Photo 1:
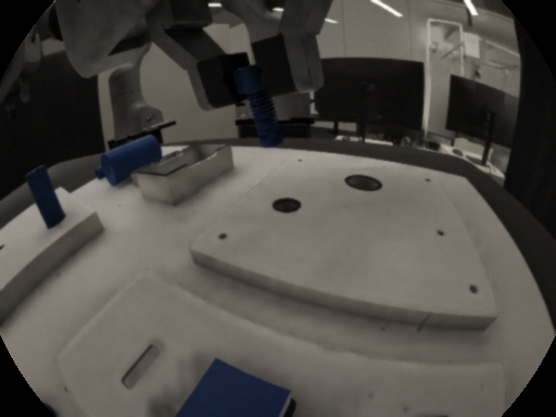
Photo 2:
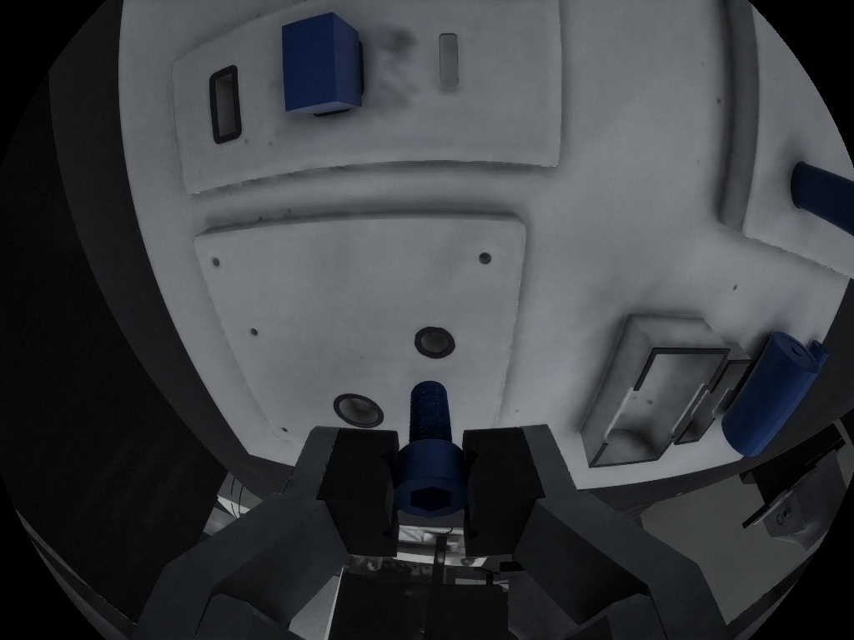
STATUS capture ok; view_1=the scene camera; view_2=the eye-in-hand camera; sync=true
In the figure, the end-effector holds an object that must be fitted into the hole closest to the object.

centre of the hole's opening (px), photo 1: [286, 204]
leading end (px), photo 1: [272, 144]
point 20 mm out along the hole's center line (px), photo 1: [285, 161]
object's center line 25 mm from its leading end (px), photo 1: [254, 76]
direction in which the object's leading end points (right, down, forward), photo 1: [0.22, 0.78, 0.58]
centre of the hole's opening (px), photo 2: [434, 343]
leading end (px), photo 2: [428, 393]
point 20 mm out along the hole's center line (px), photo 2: [427, 388]
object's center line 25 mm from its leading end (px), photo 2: [430, 481]
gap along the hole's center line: 2.88 cm
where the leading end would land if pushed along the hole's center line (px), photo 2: [439, 324]
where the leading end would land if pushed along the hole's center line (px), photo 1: [276, 212]

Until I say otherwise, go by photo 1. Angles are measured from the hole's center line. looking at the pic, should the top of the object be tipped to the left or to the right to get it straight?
right

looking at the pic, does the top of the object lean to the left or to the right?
left

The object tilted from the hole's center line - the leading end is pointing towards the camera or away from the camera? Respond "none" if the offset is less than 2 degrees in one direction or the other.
away

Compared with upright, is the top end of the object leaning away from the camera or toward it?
toward

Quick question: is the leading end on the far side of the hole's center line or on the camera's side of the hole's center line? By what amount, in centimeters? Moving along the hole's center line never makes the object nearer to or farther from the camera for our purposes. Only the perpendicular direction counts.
camera's side, 0.60 cm

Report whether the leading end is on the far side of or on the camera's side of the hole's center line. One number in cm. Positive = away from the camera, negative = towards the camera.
-0.60

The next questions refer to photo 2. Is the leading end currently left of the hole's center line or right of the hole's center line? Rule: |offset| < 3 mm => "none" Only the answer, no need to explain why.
none

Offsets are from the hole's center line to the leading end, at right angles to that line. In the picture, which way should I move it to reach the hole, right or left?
left
